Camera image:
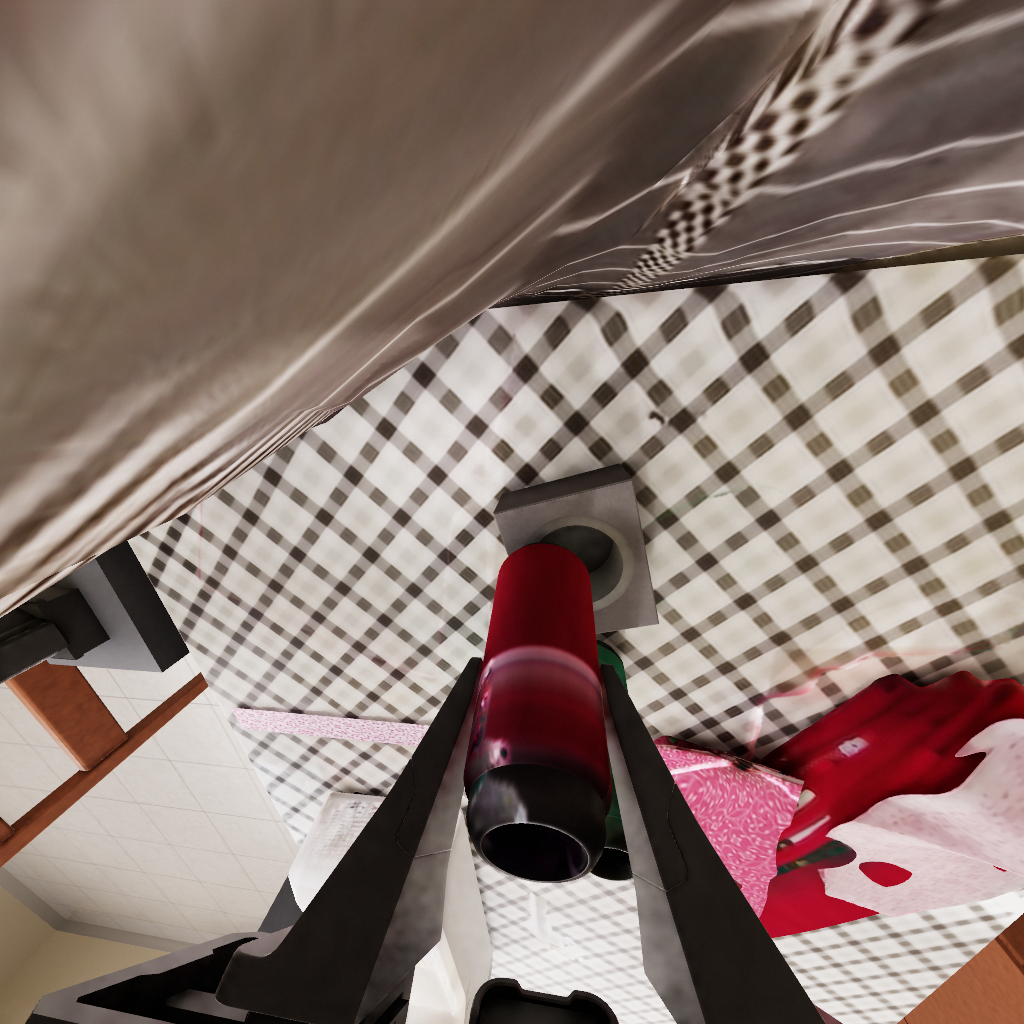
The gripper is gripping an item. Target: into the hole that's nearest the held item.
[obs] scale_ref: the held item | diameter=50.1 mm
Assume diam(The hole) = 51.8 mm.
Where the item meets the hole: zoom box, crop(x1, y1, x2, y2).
crop(280, 410, 850, 980)
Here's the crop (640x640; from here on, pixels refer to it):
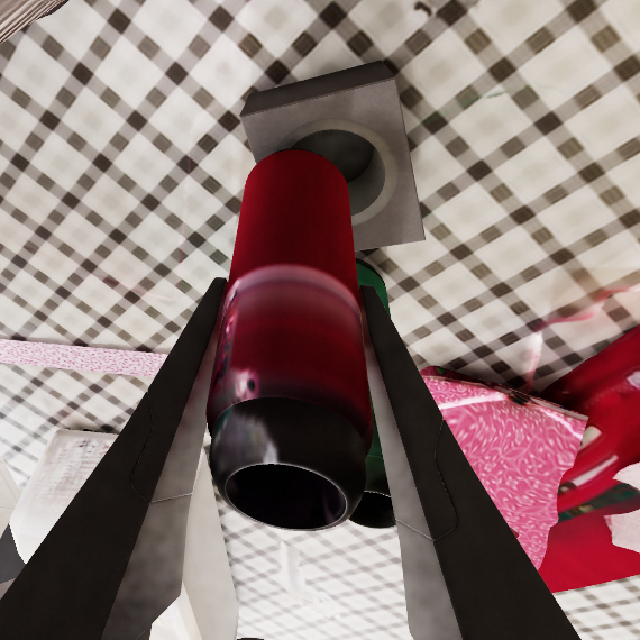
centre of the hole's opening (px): (332, 176)
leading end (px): (295, 186)
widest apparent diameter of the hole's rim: 105 px
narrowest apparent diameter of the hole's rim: 89 px
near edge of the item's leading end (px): (293, 147)
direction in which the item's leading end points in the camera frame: [0.11, -0.37, 0.92]
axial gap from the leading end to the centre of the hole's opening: 4.0 mm
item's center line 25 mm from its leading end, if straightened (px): (294, 218)

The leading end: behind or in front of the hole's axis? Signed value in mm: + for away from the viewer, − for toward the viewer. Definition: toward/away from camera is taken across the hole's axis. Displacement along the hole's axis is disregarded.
3.1

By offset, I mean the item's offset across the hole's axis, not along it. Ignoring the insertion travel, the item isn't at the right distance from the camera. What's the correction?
Bring it closer to the camera.

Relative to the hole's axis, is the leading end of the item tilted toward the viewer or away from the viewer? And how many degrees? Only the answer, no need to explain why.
0.6° toward
